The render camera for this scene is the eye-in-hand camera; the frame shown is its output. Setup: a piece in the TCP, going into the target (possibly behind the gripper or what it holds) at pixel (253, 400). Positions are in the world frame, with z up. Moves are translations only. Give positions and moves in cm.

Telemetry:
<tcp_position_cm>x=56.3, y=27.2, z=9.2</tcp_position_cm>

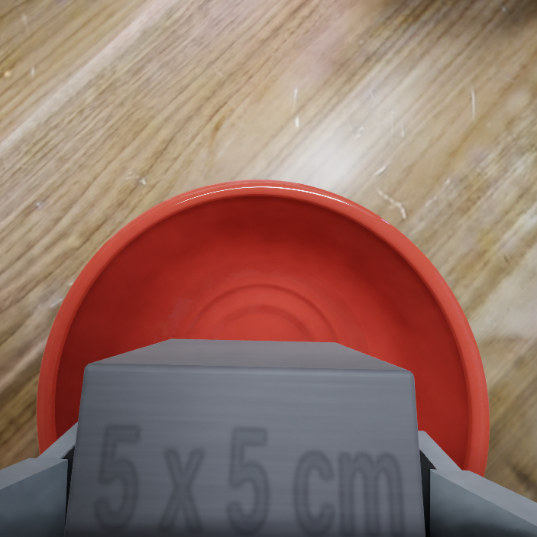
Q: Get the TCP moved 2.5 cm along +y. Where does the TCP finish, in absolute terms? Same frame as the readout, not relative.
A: x=56.3, y=29.7, z=9.2
